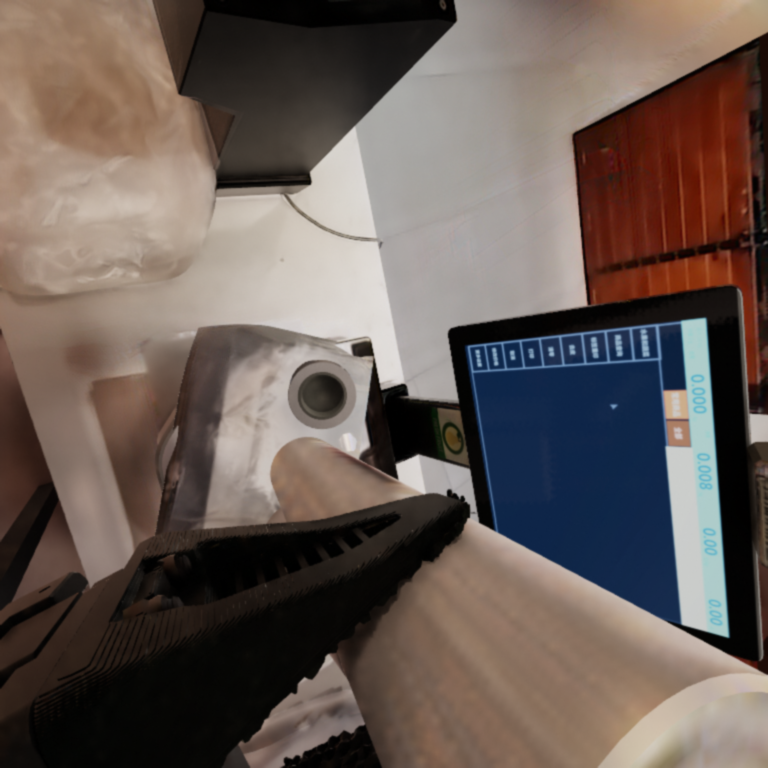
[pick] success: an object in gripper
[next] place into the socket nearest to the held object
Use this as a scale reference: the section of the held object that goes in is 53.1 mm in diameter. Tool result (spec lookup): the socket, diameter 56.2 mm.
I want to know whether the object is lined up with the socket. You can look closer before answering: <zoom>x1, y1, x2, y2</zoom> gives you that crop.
<zoom>60, 300, 400, 640</zoom>
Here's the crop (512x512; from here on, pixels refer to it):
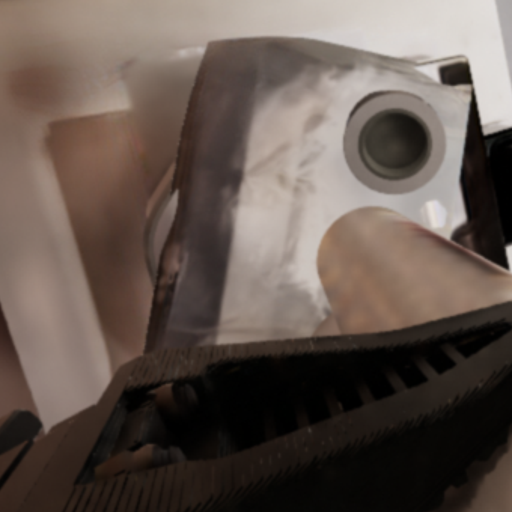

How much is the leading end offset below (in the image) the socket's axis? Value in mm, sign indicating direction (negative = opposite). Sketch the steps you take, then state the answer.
Leading end at [369, 257], socket at [395, 144]
Gap along the axis ≈ 228.9 mm
Pushed straight in, it lands at [379, 170]
Its miss has a component of 25.5 px toward the bottom of the picture
Scale that way ≈ 1.14 px/mm
Offset = 25.5 / 1.14 = 22.4 mm
Answer: 22.4

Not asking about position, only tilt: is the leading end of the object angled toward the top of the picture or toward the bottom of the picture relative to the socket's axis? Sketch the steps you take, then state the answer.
Leading end at [369, 257]
50 mm back along its center line: [387, 276]
If it were straight, that would be at [365, 294]
The difference has a component of 15.9 px toward the top of the picture
At about 2.2 px/mm, that's 15.9 / 2.2 = 7.2 mm
Its back end leans asin(7.2 / 50) = 8° that way, so its leading end points toward the bottom of the picture
Answer: down

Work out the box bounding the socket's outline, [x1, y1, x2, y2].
[362, 112, 427, 176]

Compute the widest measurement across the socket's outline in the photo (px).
66 px

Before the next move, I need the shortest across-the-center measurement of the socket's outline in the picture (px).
63 px

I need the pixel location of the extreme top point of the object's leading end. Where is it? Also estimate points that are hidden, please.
[367, 205]

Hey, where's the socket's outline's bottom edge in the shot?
[395, 176]
